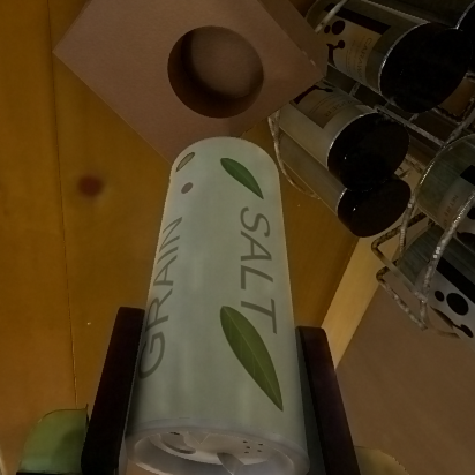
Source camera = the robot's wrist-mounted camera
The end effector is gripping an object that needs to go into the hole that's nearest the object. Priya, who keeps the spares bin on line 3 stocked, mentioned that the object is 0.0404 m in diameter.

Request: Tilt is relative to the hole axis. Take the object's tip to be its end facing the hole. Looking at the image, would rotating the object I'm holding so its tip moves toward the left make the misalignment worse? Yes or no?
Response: Yes
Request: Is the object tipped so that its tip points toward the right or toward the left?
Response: Its tip points toward the left.
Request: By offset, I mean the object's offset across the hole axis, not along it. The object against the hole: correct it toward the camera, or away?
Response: toward the camera
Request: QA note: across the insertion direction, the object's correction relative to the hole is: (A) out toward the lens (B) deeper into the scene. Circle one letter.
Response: A
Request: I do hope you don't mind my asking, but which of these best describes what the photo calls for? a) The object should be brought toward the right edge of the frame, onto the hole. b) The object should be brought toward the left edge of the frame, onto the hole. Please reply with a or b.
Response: b
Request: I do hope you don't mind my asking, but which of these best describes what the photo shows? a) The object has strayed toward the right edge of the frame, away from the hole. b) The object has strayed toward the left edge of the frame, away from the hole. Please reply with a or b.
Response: a
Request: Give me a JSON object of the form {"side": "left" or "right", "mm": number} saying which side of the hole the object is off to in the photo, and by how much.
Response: {"side": "right", "mm": 20.8}
